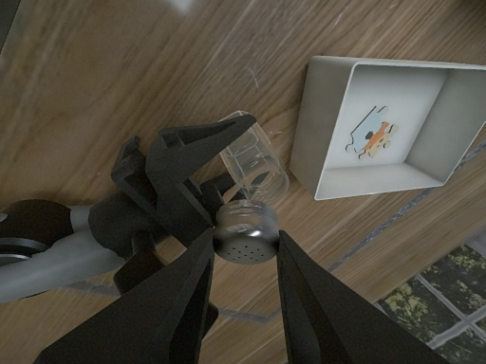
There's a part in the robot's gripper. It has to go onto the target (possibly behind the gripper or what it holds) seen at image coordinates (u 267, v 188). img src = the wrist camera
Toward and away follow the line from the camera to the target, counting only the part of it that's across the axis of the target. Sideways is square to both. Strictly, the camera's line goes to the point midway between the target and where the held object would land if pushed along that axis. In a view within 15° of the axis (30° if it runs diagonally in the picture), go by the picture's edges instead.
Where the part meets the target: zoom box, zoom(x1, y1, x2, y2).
zoom(140, 110, 330, 300)
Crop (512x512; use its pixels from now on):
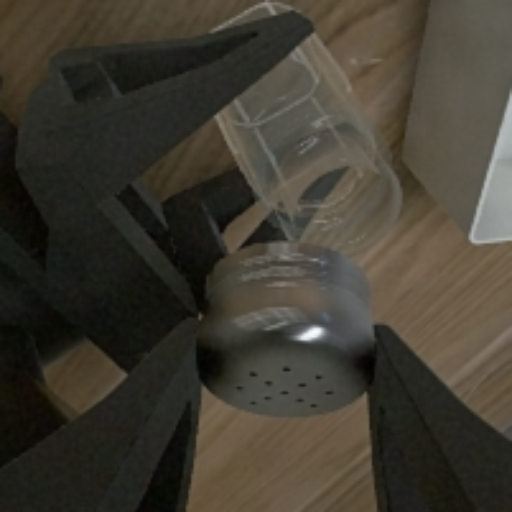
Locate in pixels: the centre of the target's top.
x=343, y=211
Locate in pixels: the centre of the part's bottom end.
x=287, y=292
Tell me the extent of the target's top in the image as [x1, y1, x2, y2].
[283, 157, 401, 260]
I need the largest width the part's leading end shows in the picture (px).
164
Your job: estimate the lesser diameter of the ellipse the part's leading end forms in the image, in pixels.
94
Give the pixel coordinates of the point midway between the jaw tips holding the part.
x=286, y=346
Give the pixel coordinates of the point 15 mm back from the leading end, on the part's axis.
x=285, y=360
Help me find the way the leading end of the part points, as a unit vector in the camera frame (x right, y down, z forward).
[0.04, -0.73, 0.69]
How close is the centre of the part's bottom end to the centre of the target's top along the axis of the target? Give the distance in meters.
0.0222 m
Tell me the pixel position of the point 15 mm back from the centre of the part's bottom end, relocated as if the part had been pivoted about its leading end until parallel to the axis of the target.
x=308, y=347
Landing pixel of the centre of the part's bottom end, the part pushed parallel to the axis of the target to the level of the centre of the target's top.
x=264, y=228
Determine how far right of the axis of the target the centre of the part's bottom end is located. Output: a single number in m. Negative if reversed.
-0.0187
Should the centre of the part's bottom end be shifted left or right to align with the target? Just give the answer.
Right
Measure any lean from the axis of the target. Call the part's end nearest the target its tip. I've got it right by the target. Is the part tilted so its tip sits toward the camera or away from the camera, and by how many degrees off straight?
Tip toward the camera, 7°
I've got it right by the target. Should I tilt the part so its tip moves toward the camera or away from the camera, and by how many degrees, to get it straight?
Tip away from the camera, 7°
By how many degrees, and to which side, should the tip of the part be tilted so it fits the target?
19° to the left
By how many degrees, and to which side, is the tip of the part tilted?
19° to the right
